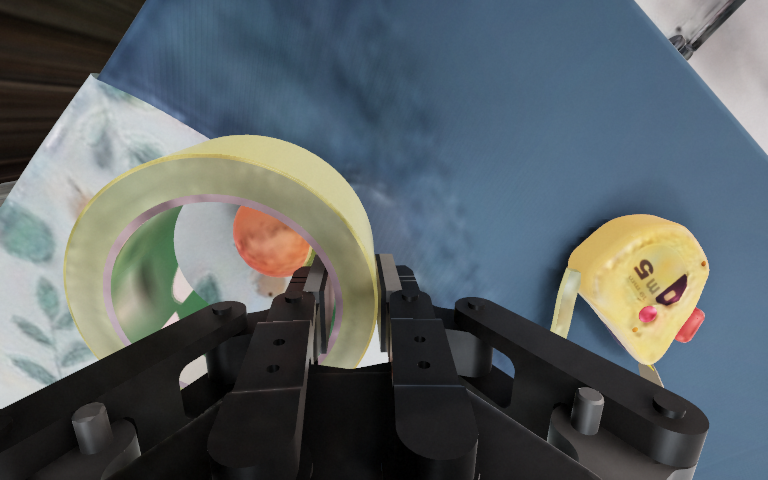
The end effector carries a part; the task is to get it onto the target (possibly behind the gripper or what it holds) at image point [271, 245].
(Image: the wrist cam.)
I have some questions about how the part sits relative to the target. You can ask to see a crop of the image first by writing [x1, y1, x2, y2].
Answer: [90, 60, 460, 430]
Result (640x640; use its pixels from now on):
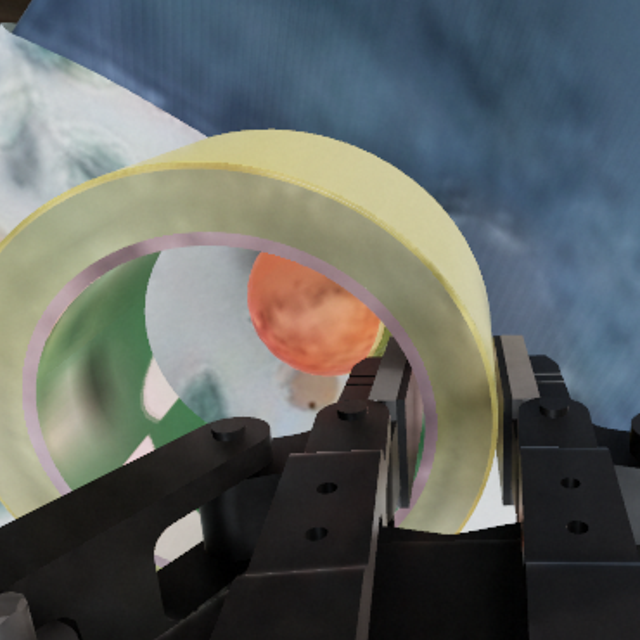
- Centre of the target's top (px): [314, 321]
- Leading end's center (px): [292, 332]
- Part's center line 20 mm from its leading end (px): [272, 366]
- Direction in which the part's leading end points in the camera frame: [-0.06, -0.37, 0.93]
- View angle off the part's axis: 27 degrees
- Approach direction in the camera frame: [-0.06, -0.30, 0.95]
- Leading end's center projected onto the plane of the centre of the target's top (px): [301, 321]
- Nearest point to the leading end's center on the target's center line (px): [306, 332]

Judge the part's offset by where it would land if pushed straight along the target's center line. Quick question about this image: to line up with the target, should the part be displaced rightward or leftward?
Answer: It should be displaced rightward.

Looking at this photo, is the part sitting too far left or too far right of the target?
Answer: It's sitting too far left.

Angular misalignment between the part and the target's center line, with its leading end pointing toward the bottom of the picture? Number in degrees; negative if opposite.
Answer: -4

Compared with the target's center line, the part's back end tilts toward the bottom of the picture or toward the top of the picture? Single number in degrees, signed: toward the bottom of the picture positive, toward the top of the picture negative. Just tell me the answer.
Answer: 4

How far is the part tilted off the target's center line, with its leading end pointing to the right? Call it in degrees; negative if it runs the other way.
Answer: 0
